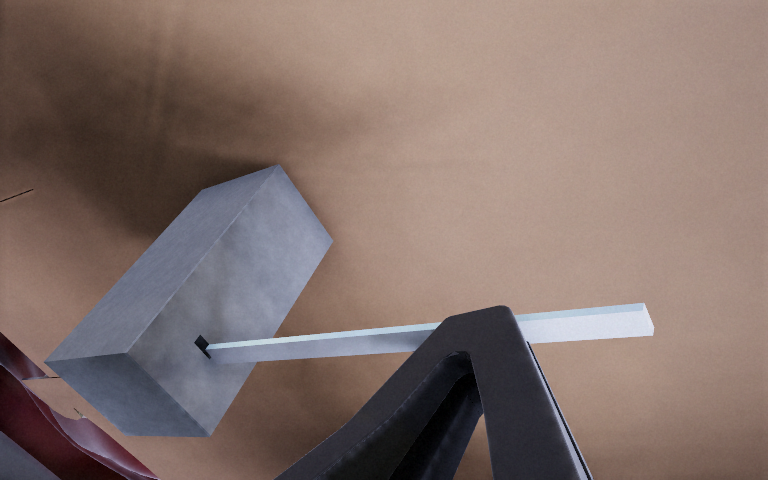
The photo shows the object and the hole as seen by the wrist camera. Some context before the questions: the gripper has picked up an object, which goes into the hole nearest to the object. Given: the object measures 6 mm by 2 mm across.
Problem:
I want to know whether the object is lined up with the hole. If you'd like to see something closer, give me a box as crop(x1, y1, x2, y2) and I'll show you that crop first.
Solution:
crop(180, 300, 310, 430)
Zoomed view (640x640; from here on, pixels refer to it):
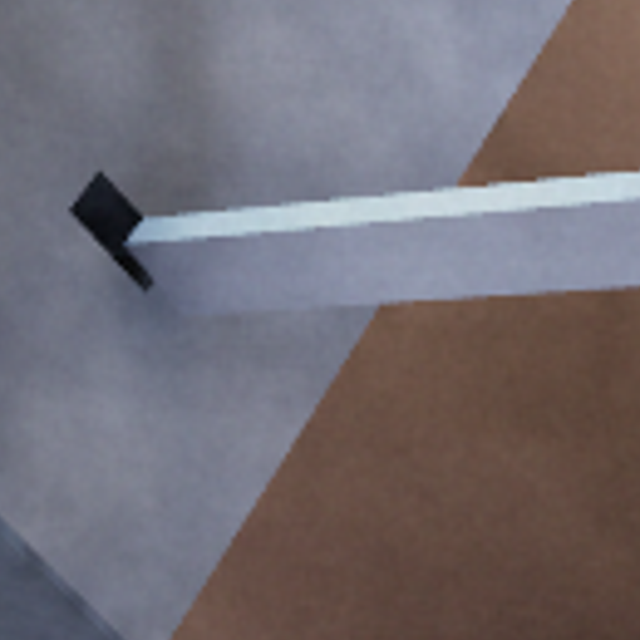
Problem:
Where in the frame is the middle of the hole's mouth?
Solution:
(122,231)
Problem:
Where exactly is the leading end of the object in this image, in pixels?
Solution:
(164,267)
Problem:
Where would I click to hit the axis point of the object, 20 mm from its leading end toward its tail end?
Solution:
(395,249)
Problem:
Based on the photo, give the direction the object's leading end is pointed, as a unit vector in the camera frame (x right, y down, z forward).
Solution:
[-0.79, 0.16, 0.59]
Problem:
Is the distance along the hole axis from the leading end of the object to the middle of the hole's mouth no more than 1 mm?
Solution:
Yes
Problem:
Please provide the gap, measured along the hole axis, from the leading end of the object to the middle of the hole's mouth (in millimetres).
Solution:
0.2
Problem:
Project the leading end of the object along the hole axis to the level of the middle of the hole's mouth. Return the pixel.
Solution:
(162,268)
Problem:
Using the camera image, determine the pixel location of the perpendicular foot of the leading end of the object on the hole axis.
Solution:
(124,231)
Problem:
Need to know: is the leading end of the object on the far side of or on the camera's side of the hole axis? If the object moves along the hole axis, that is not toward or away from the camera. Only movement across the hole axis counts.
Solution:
Far side
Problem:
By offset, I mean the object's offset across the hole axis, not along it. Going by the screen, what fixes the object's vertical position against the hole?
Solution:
Bring it higher
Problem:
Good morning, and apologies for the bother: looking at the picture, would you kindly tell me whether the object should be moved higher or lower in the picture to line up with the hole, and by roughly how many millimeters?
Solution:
Higher, by 2.3 mm
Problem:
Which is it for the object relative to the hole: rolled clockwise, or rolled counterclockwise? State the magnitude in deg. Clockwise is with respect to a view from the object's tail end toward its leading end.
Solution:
3° clockwise
